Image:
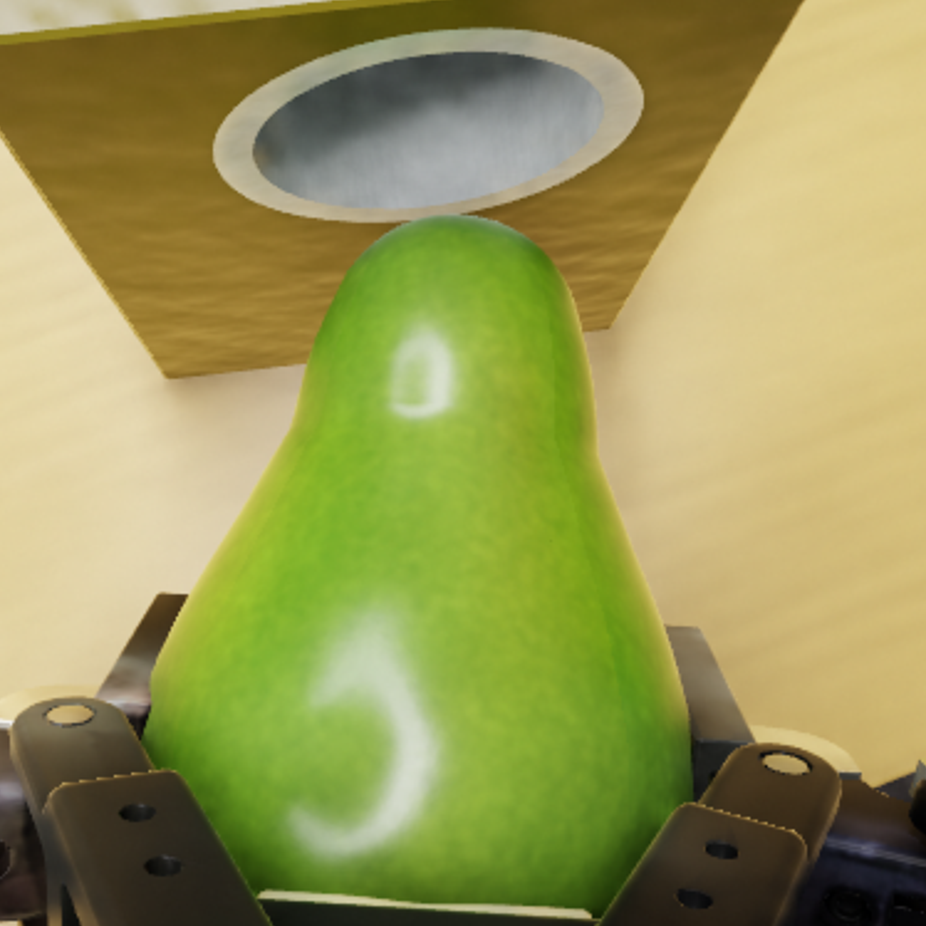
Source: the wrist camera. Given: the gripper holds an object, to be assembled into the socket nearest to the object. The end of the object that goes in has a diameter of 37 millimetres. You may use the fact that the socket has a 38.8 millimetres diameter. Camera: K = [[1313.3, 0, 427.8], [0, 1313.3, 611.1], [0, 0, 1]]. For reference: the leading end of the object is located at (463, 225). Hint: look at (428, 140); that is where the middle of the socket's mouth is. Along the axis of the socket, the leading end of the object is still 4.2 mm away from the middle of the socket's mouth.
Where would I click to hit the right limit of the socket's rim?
(603, 114)
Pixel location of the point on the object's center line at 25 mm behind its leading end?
(445, 428)
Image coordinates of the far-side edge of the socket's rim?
(438, 205)
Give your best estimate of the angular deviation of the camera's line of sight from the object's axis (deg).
73
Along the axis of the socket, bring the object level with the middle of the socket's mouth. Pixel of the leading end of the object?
(459, 192)
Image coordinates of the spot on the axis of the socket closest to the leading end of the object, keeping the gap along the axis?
(432, 177)
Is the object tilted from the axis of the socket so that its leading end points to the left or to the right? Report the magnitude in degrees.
12° right
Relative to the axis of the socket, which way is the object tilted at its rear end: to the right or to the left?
left
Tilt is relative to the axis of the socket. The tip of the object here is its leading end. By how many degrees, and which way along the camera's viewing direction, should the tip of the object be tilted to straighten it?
2° away from the camera
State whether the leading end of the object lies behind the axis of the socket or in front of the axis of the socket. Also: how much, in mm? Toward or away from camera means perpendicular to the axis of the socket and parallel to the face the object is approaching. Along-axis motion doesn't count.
16 mm behind
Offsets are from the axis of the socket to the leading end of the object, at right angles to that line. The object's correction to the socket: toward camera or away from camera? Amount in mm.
Toward camera, 16 mm.
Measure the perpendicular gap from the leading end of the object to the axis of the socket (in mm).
16
